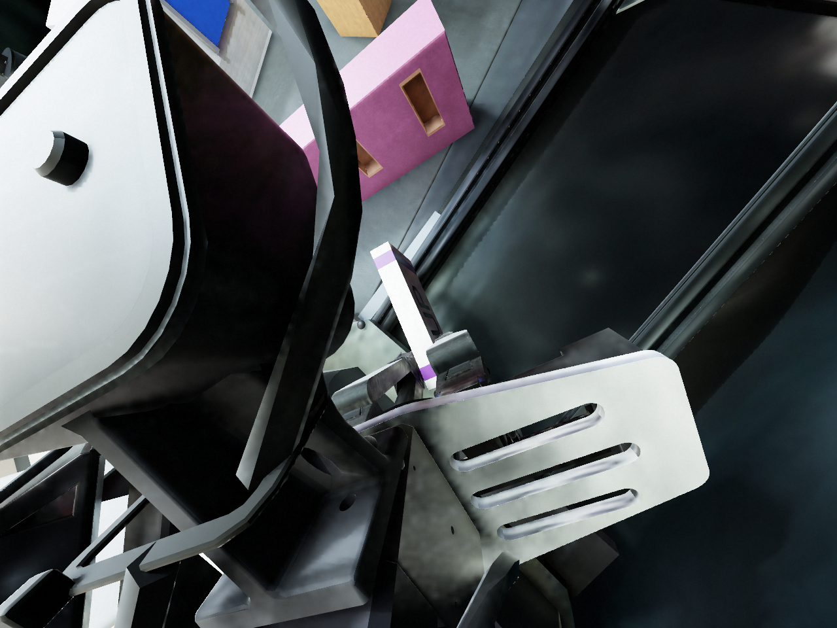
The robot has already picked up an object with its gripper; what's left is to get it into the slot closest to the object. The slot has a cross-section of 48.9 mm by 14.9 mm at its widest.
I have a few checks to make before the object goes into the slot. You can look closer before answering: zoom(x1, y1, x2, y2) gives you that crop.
zoom(190, 10, 580, 400)
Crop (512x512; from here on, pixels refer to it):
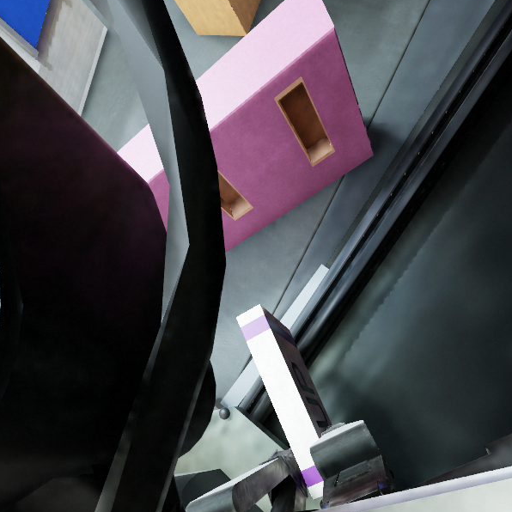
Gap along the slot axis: 0.098 m
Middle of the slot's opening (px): (221, 191)
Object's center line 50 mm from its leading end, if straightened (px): (293, 407)
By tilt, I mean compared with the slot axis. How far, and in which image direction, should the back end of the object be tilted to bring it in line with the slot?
4.5° to the left
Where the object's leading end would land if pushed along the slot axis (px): (217, 182)
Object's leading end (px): (265, 323)
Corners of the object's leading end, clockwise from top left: (235, 317), (259, 303), (289, 329), (269, 339)
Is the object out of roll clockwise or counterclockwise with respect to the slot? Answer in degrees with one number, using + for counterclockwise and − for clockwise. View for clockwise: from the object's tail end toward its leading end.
-7.5
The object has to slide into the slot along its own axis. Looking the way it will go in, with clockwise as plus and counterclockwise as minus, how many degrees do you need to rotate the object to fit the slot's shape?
-7.5°
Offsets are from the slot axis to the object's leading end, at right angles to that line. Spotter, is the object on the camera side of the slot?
Yes
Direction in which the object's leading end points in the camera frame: [-0.39, -0.90, 0.18]
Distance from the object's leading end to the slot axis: 0.007 m
